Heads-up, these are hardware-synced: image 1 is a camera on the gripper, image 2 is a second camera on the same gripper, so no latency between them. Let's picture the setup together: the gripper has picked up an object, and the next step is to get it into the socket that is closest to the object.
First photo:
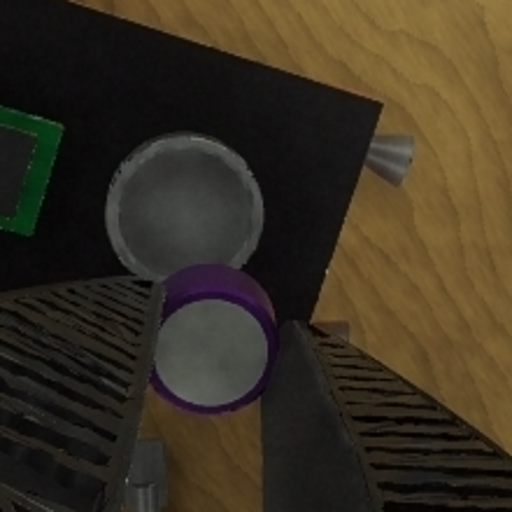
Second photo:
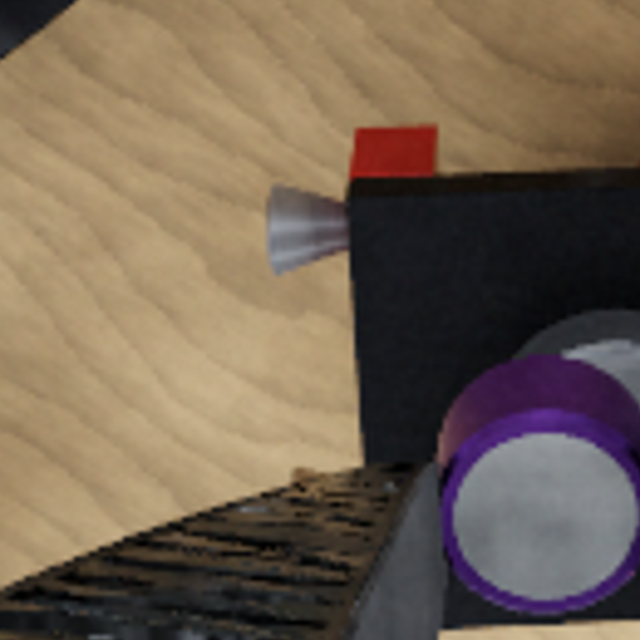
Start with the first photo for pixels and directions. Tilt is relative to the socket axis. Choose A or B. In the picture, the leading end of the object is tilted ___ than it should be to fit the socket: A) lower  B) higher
B

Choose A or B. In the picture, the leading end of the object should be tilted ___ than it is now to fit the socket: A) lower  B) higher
A

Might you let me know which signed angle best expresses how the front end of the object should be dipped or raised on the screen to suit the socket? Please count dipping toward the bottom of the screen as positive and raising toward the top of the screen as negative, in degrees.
+5°

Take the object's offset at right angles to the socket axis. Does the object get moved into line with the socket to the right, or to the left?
left

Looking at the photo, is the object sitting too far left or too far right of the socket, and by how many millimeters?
Too far right, 2.7 mm

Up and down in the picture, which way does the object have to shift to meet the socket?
Up
